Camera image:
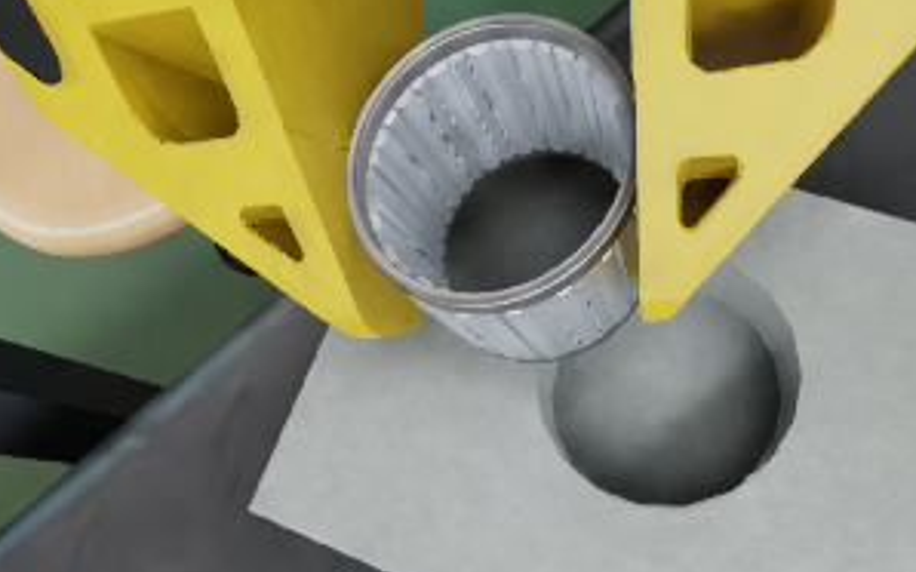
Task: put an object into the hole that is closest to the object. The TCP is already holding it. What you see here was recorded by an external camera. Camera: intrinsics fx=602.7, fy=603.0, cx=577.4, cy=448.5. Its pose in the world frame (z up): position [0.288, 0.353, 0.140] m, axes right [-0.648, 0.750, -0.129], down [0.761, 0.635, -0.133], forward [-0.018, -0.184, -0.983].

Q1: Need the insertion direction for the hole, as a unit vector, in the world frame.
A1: [0.00, 0.00, -1.00]
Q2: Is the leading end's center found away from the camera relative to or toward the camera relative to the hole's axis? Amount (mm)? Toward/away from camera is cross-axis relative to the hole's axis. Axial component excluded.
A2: 20.0 mm away
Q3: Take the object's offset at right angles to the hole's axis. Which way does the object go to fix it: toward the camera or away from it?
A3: Toward the camera, 20.0 mm.
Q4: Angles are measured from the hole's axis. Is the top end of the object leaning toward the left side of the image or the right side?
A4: Left side
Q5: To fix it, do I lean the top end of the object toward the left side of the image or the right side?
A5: Right side
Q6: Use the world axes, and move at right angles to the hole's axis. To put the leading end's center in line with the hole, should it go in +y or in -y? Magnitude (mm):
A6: 23.4 mm +y
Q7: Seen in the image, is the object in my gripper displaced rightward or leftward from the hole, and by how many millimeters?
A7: Leftward, 12.3 mm
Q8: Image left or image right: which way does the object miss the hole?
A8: Image left
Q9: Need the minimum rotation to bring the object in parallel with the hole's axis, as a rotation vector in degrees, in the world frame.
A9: [-3, -3, 0]
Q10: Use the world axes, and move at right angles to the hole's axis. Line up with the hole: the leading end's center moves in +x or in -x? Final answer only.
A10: +x
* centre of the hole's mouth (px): (664, 375)
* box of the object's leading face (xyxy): [435, 145, 657, 363]
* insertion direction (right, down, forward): [0.13, 0.13, 0.98]
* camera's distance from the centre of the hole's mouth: 8.5 cm
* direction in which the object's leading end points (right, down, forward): [0.20, 0.12, 0.97]
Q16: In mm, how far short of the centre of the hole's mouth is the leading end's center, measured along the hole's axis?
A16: Hard to tell when looking along the axis: about 0 to 11 mm. A side view would help.
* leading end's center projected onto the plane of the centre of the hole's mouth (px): (548, 266)
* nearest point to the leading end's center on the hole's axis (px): (665, 366)
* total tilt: 4°
